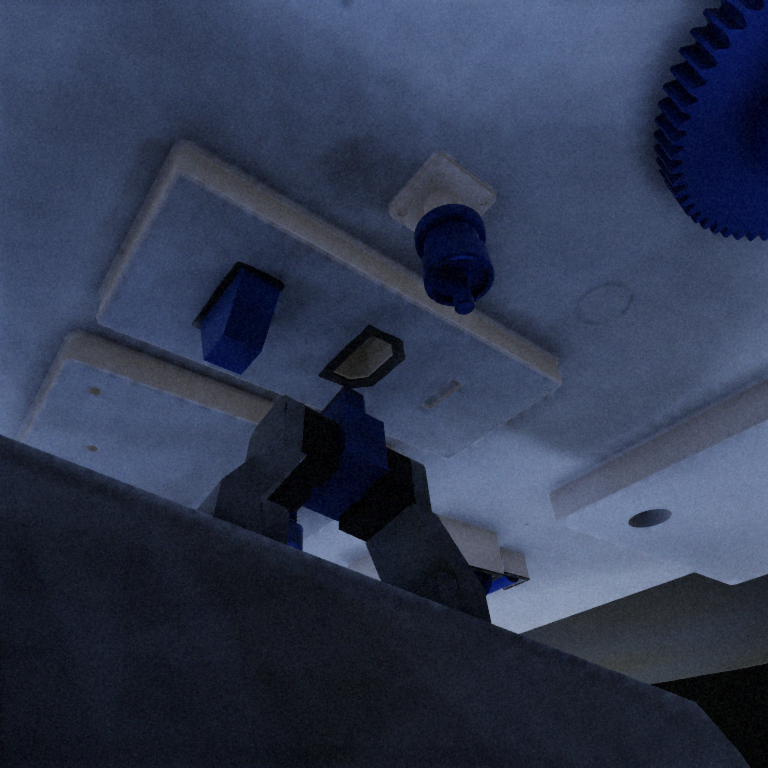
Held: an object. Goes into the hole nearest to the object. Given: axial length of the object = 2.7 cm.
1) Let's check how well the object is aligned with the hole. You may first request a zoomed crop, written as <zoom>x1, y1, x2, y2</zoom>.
<zoom>210, 240, 460, 490</zoom>
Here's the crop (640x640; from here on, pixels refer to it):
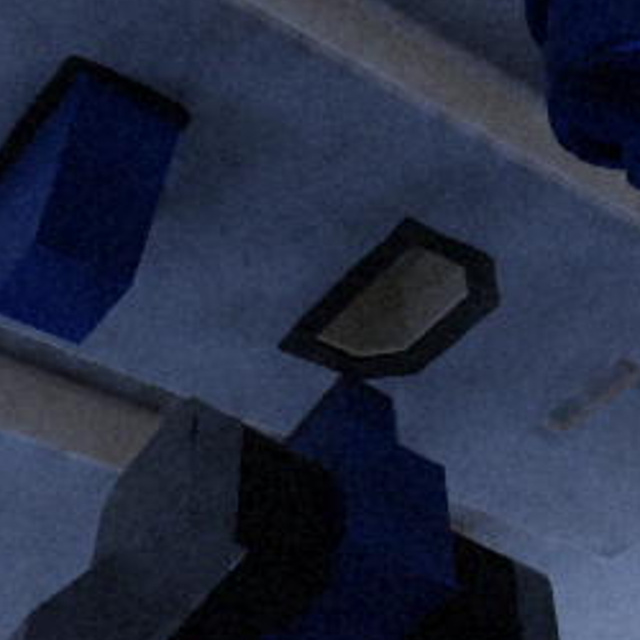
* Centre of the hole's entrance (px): (399, 311)
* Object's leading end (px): (331, 439)
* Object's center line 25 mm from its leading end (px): (333, 618)
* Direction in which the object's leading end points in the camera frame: [-0.07, -0.61, 0.79]
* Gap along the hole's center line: 9.9 mm
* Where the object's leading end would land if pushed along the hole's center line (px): (330, 366)

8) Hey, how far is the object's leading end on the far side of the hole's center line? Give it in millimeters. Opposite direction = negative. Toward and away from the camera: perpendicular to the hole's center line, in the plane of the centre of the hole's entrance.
8.6

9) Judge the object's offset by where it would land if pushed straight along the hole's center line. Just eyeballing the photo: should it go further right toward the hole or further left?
It should go further right.

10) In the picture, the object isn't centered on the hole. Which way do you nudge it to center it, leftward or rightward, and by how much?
Rightward, 7.5 mm

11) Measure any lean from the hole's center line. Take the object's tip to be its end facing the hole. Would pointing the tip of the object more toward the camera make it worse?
No
